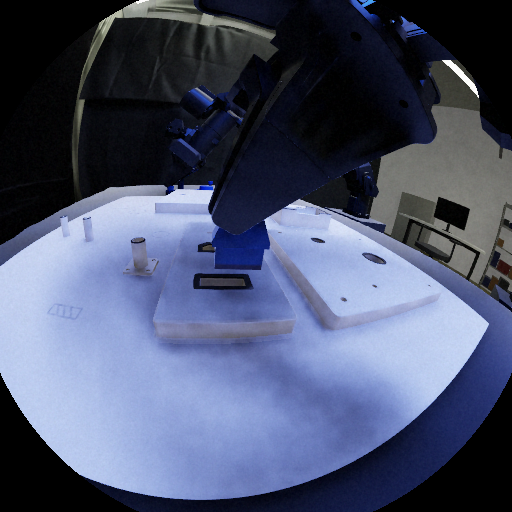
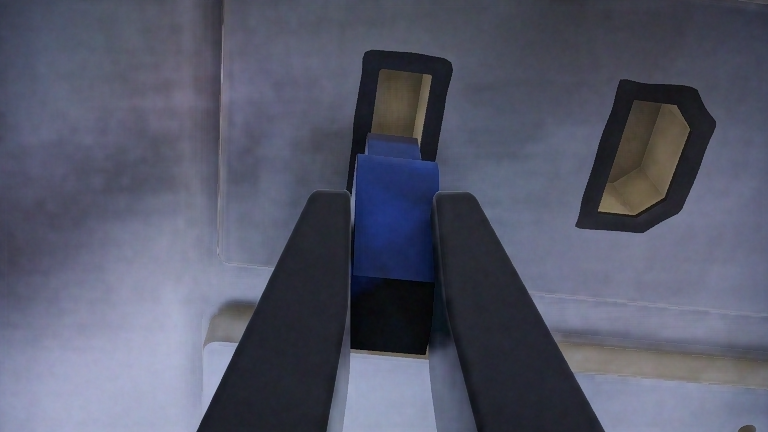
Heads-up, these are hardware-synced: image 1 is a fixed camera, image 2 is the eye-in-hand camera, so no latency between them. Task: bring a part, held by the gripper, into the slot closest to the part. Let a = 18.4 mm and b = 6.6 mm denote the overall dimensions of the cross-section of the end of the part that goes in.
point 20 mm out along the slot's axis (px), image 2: (403, 205)
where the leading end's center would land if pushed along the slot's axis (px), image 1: (235, 282)
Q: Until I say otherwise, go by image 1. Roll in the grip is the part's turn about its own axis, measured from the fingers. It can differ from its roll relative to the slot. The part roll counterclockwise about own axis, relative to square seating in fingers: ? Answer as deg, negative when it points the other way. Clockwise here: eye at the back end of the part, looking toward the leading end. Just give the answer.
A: -6
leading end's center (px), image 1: (237, 265)
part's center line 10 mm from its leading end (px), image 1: (239, 242)
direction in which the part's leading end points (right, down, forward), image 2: [-0.03, -0.51, 0.86]
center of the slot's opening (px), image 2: (396, 137)
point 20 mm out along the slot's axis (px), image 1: (225, 236)
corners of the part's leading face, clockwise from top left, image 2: (367, 132), (417, 137), (398, 255), (352, 251)
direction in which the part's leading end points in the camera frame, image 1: [-0.14, 0.91, 0.40]
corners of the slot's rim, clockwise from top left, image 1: (199, 276), (243, 276), (246, 286), (199, 285)
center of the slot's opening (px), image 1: (222, 281)
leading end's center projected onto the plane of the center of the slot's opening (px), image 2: (382, 170)
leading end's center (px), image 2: (383, 197)
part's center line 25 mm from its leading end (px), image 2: (390, 312)
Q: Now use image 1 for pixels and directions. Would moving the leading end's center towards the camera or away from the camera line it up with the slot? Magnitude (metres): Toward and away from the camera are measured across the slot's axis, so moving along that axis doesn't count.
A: away, 0.0006 m
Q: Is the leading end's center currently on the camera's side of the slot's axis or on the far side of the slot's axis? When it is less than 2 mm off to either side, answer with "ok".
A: ok
